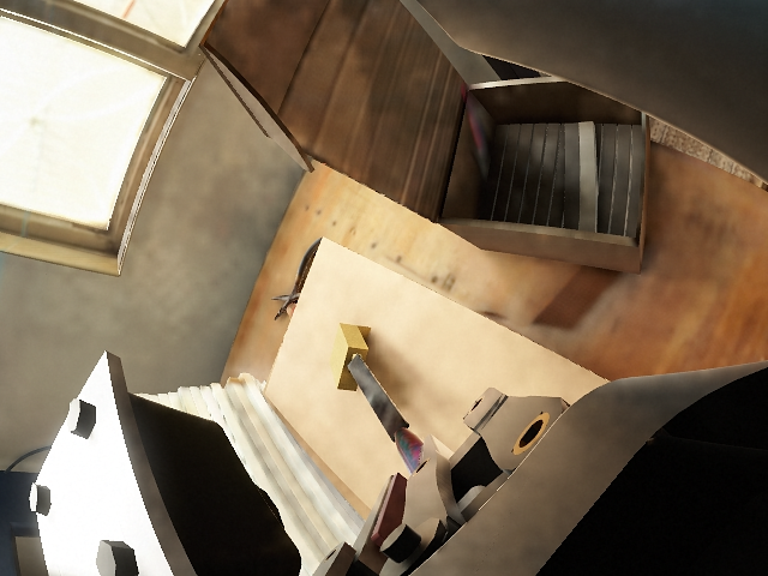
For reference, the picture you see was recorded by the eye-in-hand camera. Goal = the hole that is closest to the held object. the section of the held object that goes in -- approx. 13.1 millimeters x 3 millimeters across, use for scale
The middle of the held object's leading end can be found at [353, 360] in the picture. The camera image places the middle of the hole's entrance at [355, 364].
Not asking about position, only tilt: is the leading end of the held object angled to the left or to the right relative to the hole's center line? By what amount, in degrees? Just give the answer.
5° left
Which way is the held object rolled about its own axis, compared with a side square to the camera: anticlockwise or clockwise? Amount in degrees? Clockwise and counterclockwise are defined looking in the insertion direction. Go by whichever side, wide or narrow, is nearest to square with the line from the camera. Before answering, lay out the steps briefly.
Across its leading end, its midline runs from [348, 367] to [358, 353]
Square to the camera, that would run from [346, 365] to [360, 356]
So it's rolled about 22° anticlockwise
Final answer: 22° anticlockwise
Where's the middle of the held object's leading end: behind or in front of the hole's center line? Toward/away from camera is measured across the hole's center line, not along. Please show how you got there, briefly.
Leading end at [353, 360], hole at [355, 364]
Gap along the axis ≈ 0.9 mm
Pushed straight in, it lands at [353, 360]
Its miss has a component of 4.6 px toward the viewer
Scale that way ≈ 1.11 px/mm
Offset = 4.6 / 1.11 = 4.1 mm
Final answer: In front
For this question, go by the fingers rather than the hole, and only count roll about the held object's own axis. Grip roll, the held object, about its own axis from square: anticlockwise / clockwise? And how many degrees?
5° anticlockwise
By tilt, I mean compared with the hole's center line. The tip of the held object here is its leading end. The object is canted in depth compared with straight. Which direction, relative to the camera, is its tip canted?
Away from the camera
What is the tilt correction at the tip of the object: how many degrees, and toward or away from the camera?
5° toward the camera
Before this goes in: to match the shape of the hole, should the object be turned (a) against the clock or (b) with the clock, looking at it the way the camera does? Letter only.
a
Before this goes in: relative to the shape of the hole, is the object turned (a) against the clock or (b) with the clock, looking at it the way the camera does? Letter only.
b
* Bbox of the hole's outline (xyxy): [348, 353, 362, 373]
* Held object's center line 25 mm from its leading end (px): [362, 374]
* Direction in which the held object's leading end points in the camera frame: [-0.32, -0.21, 0.92]
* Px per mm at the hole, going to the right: 1.3
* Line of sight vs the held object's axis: 27°
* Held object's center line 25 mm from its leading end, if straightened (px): [359, 377]
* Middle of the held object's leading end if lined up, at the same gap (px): [355, 364]
